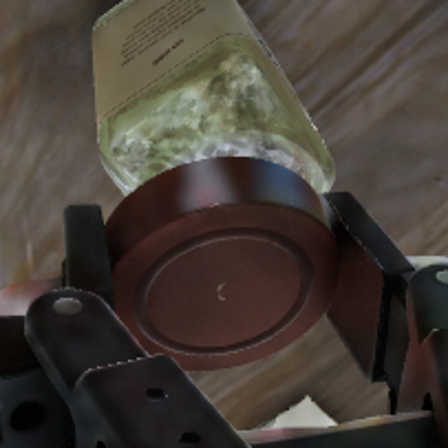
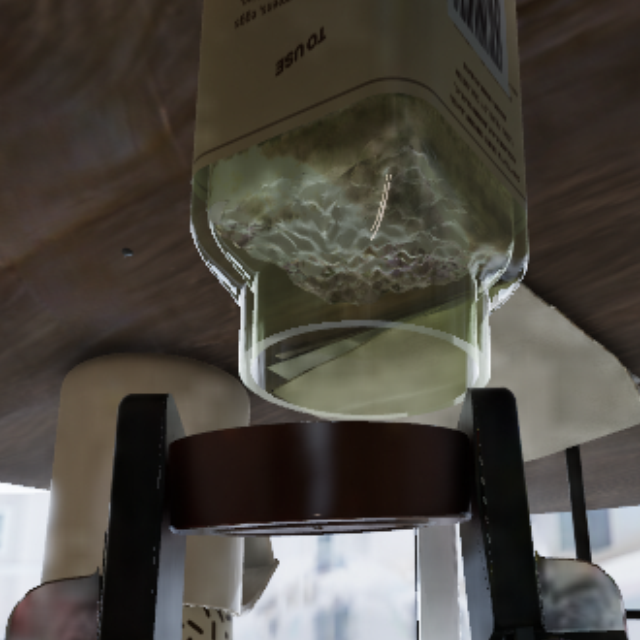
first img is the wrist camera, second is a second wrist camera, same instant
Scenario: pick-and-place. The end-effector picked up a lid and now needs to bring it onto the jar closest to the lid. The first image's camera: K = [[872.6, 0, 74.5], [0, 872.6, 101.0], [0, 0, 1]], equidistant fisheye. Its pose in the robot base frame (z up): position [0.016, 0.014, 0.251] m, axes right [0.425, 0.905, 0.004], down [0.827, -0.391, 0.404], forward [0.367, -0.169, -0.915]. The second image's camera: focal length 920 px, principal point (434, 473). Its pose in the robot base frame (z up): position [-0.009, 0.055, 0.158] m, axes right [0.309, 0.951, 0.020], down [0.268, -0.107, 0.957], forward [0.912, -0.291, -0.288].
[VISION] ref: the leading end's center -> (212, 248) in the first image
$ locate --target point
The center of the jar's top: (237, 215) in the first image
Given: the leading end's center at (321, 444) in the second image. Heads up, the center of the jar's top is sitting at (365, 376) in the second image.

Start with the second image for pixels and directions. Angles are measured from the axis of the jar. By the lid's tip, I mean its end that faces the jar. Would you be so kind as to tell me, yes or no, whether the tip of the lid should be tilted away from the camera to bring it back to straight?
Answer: Yes
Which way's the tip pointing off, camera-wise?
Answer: Toward the camera.
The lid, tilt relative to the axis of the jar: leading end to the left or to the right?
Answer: Left
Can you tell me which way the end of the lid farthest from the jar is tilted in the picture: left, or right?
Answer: Right
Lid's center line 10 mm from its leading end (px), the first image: (221, 286)
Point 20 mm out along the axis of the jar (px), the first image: (255, 272)
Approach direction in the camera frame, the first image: [0.00, -0.40, 0.91]
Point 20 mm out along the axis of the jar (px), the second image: (365, 501)
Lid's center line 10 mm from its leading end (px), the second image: (323, 511)
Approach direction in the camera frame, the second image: [-0.02, -0.96, 0.29]
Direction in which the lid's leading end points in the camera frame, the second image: [-0.05, -0.99, 0.10]
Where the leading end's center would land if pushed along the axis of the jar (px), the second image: (322, 375)
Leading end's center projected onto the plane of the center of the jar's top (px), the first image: (204, 218)
